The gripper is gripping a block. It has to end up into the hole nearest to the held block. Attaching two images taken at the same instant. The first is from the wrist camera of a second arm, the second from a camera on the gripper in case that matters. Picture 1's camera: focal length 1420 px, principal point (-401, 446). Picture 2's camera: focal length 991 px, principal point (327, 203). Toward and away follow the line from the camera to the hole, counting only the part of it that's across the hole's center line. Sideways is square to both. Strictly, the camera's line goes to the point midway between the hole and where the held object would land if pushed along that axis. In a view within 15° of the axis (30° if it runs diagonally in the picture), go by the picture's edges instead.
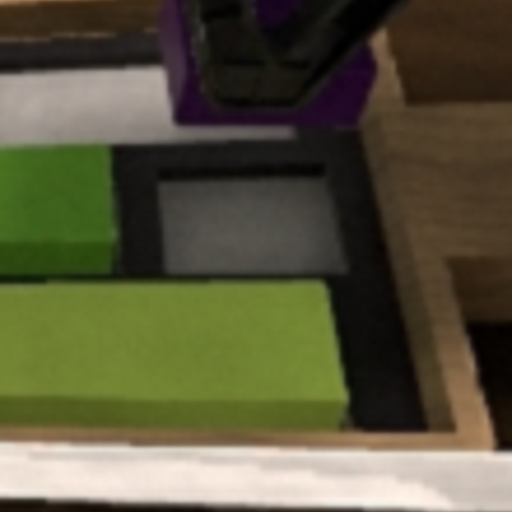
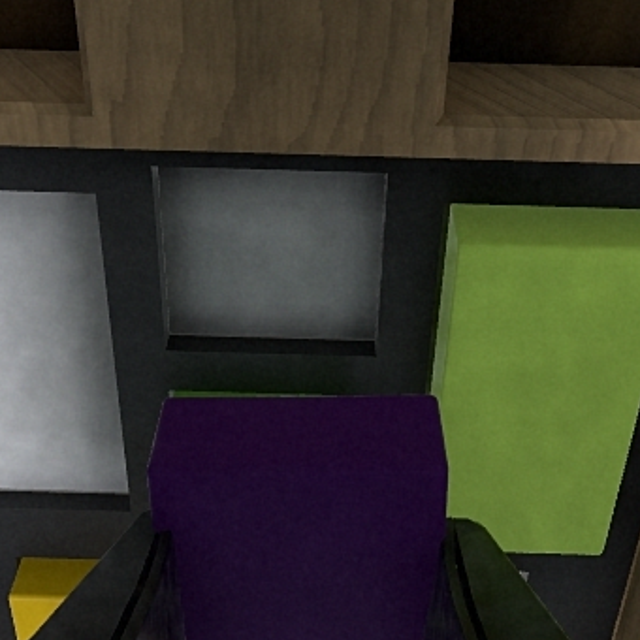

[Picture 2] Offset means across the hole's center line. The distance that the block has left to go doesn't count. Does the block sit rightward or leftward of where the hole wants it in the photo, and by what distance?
Rightward, 6 mm
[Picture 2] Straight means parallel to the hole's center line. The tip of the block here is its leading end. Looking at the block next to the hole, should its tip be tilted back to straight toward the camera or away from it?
Its tip should be tilted back toward the camera.
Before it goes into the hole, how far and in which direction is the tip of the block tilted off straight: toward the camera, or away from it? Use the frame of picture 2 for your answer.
5° away from the camera
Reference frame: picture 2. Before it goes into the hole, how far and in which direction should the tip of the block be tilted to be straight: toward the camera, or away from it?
5° toward the camera
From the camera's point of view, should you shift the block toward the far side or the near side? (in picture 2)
The near side
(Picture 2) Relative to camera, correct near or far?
Near
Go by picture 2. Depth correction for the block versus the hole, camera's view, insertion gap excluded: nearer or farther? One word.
nearer
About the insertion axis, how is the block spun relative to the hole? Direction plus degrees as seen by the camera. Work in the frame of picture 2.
CCW 2°
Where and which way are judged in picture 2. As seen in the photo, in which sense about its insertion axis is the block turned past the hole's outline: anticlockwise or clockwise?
anticlockwise
